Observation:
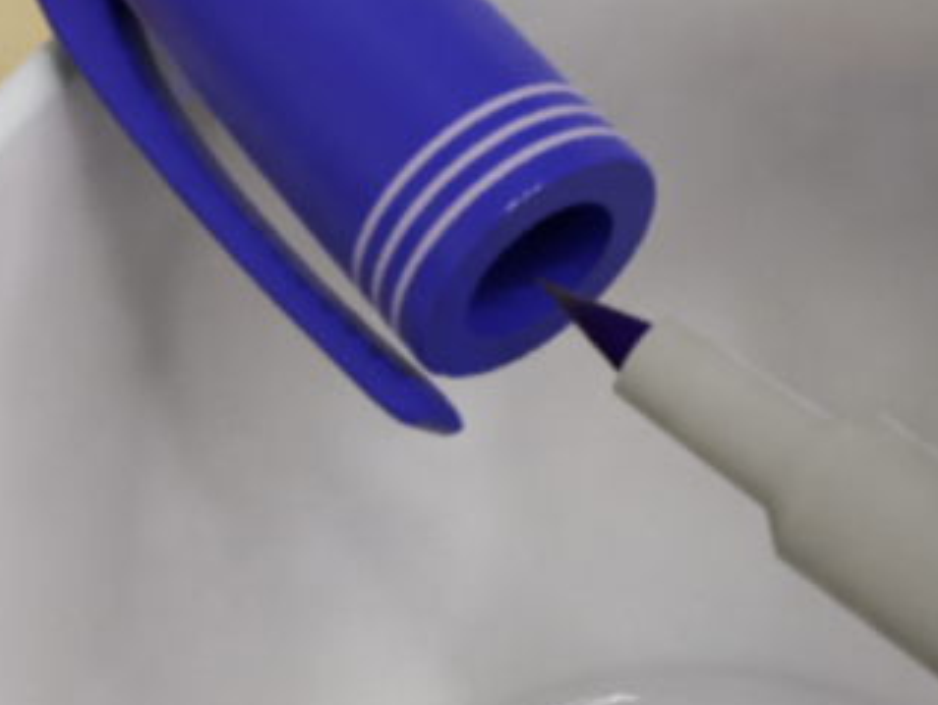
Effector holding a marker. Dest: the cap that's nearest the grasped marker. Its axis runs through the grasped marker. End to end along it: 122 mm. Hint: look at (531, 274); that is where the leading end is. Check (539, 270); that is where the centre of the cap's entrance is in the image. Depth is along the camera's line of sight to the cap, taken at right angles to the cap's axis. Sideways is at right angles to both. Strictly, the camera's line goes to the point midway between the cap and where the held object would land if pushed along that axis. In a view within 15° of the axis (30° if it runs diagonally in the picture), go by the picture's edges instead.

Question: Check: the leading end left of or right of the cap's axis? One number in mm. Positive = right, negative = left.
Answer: -1
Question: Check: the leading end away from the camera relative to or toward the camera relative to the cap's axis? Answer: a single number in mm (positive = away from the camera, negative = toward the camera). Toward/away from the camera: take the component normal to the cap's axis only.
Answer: -9
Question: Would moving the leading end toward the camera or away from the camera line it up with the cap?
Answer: Away
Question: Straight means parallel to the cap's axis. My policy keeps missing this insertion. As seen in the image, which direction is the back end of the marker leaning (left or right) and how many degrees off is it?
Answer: Right, 12 degrees
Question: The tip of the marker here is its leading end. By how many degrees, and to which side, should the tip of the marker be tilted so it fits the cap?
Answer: 12° to the right
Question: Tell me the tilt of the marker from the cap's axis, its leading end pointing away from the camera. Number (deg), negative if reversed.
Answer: -10
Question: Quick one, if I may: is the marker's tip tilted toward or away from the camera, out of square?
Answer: Toward
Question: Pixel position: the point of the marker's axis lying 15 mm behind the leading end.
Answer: (743, 424)
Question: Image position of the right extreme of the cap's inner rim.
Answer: (608, 208)
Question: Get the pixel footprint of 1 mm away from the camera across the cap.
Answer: 7.1
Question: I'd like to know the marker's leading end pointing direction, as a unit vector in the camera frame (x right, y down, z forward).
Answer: [-0.76, -0.56, 0.33]
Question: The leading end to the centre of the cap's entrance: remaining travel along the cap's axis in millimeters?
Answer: 4 mm
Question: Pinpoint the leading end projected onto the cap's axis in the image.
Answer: (584, 319)
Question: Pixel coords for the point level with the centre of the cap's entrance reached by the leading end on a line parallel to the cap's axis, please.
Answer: (486, 224)
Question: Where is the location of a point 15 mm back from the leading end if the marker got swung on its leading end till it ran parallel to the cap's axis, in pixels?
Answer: (696, 456)
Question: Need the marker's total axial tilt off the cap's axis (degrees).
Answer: 16 deg
